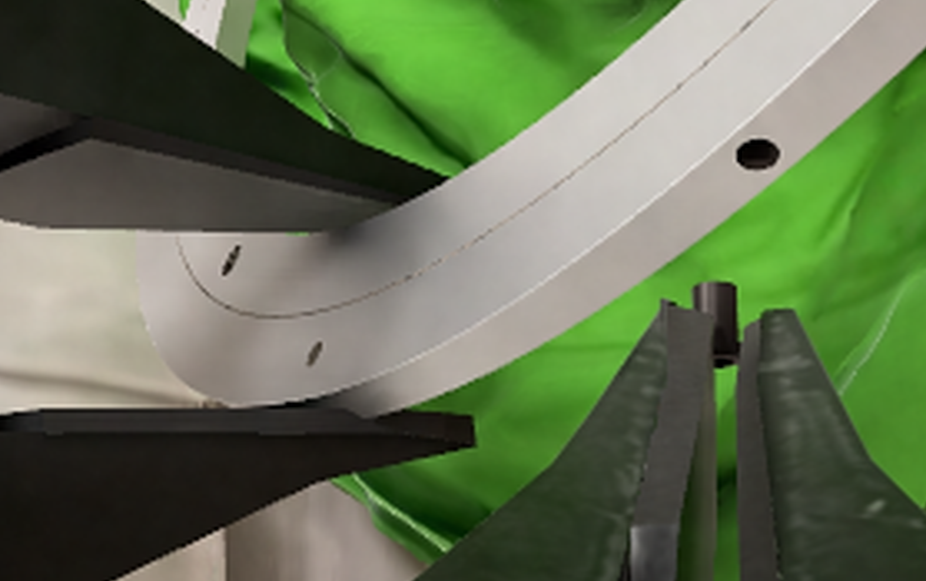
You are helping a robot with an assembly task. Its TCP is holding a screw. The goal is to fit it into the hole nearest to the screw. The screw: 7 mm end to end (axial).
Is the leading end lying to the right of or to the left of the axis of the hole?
left

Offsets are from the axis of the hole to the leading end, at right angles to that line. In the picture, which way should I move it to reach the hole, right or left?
right

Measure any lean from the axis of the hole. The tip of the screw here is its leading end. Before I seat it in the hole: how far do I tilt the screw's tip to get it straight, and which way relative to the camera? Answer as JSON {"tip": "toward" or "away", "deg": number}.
{"tip": "away", "deg": 21.6}
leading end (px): (714, 288)
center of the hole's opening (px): (757, 154)
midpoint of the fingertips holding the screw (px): (720, 299)
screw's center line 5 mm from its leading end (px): (716, 340)
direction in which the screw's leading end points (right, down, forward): [-0.03, -0.89, 0.46]
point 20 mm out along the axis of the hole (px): (768, 308)
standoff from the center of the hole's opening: 17.4 mm
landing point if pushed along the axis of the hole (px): (708, 156)
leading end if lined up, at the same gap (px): (767, 286)
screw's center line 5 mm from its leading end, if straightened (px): (715, 330)
